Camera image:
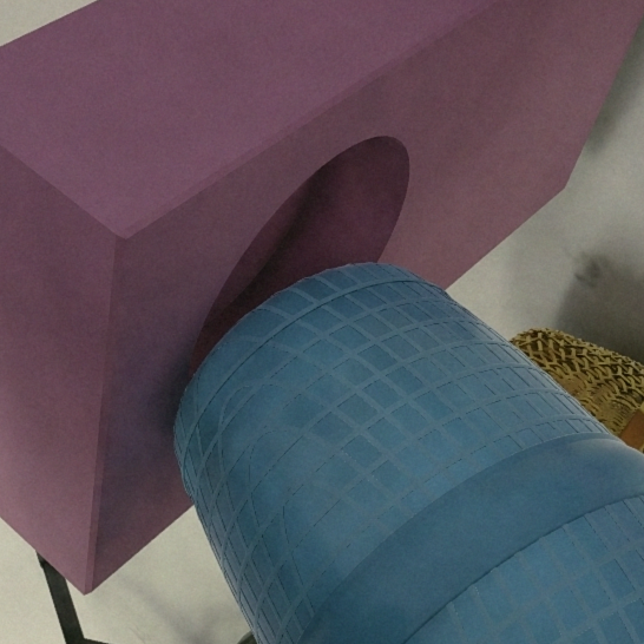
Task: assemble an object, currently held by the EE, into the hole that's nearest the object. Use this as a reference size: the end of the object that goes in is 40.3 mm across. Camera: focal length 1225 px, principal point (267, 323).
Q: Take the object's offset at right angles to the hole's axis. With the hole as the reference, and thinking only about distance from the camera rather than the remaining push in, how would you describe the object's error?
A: Closer to the camera than the target
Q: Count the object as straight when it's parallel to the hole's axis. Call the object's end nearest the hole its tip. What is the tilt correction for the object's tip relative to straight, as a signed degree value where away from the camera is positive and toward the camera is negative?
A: -14.5°
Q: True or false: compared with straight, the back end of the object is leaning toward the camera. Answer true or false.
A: true
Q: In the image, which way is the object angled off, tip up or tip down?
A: Tip up
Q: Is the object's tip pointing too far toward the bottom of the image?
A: No
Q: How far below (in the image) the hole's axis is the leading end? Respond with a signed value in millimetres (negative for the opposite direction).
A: 9
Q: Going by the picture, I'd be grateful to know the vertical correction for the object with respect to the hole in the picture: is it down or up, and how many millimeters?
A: Up, 9 mm
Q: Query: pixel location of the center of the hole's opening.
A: (304, 281)
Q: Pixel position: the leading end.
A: (295, 366)
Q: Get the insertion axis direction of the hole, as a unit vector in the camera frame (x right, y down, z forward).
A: [-0.74, -0.57, 0.35]
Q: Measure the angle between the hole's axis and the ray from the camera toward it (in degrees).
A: 69.9
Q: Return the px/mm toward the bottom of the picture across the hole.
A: 8.1
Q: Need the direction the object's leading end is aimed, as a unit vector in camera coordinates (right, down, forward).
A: [-0.51, -0.65, 0.56]
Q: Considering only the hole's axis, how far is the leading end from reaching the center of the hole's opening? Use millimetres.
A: 6 mm
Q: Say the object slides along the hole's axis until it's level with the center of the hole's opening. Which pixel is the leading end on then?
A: (256, 336)
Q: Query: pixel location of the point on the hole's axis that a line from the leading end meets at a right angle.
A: (343, 310)
